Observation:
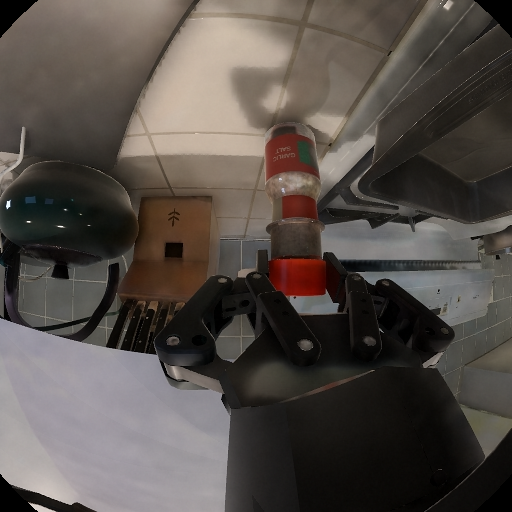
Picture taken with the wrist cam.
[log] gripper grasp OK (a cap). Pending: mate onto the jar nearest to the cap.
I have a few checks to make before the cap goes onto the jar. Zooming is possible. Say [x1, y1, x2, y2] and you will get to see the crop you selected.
[250, 220, 350, 320]
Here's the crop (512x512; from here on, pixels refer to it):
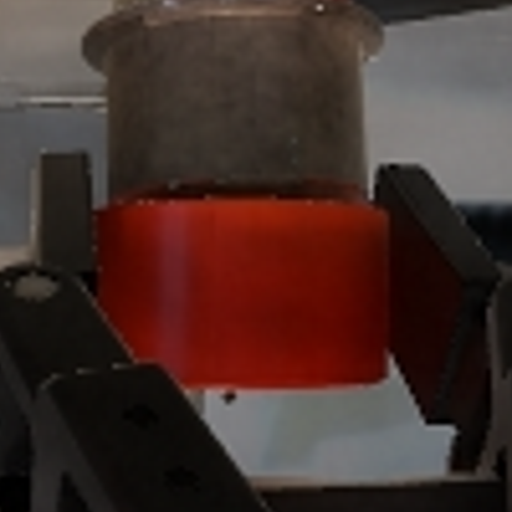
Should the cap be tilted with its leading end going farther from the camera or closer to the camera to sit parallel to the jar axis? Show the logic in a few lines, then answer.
If it were straight, the cap would be seen about 81° from end-on
It's seen about 85° from end-on
Its tail end leans 85 - 81 = 4° farther from the camera, so its leading end points closer to the camera
=> Farther
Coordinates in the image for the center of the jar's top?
[239, 202]
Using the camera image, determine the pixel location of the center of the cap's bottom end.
[236, 214]
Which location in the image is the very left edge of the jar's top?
[106, 207]
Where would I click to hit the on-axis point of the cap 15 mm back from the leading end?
[236, 321]
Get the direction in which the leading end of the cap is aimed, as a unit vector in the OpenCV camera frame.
[0.02, -0.99, 0.12]
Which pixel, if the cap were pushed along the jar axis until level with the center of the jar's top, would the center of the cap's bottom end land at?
[236, 200]
